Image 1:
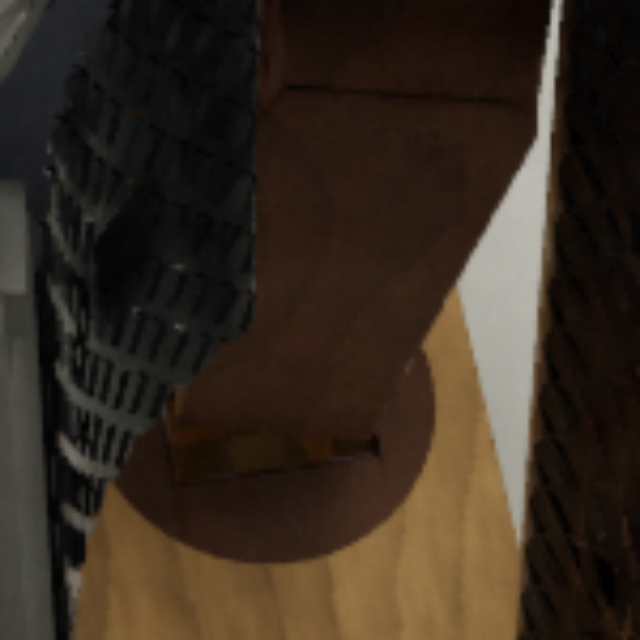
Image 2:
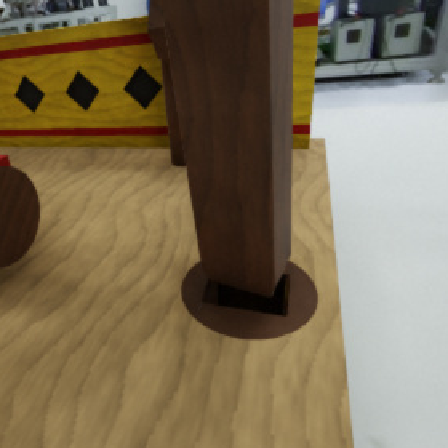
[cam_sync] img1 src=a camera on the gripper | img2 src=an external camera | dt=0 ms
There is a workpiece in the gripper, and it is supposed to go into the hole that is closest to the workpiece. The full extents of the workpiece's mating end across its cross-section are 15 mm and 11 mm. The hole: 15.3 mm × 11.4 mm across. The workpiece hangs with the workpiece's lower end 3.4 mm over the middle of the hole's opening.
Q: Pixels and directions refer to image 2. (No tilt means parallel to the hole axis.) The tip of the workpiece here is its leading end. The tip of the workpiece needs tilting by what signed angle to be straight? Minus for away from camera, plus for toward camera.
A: +4.5°

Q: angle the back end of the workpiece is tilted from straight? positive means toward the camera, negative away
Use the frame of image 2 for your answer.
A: +4.5°

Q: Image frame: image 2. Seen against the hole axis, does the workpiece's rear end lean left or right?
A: Left

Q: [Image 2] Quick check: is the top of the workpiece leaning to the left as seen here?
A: Yes.

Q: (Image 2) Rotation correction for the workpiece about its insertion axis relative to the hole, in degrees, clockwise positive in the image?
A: -12.4

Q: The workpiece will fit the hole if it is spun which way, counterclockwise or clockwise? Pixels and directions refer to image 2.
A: counterclockwise

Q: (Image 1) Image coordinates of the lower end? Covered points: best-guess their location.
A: [271, 380]

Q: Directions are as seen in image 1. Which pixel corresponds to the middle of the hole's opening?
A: [263, 396]

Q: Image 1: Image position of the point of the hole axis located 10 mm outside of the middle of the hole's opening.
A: [281, 346]

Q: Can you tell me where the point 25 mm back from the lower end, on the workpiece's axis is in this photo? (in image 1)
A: [312, 271]

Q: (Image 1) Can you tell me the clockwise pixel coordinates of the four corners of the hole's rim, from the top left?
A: [153, 339], [346, 317], [374, 453], [176, 479]

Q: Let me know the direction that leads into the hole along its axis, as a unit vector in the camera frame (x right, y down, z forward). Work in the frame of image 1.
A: [-0.23, 0.42, 0.88]

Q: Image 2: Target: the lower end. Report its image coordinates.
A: [247, 275]

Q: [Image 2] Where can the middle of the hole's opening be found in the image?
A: [246, 287]

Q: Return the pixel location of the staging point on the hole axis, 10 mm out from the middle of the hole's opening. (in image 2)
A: [246, 249]

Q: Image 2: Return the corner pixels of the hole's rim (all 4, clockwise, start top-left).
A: [215, 266], [287, 275], [283, 314], [203, 300]

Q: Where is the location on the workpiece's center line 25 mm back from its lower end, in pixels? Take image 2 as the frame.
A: [239, 169]

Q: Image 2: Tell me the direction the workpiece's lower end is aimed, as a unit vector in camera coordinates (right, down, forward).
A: [0.19, 0.84, 0.51]

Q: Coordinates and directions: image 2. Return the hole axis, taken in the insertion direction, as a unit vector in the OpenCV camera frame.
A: [0.12, 0.88, 0.45]

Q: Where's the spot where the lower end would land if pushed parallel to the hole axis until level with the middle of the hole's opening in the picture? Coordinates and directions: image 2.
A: [247, 288]

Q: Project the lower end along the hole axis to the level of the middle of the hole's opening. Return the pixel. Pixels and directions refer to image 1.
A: [265, 396]
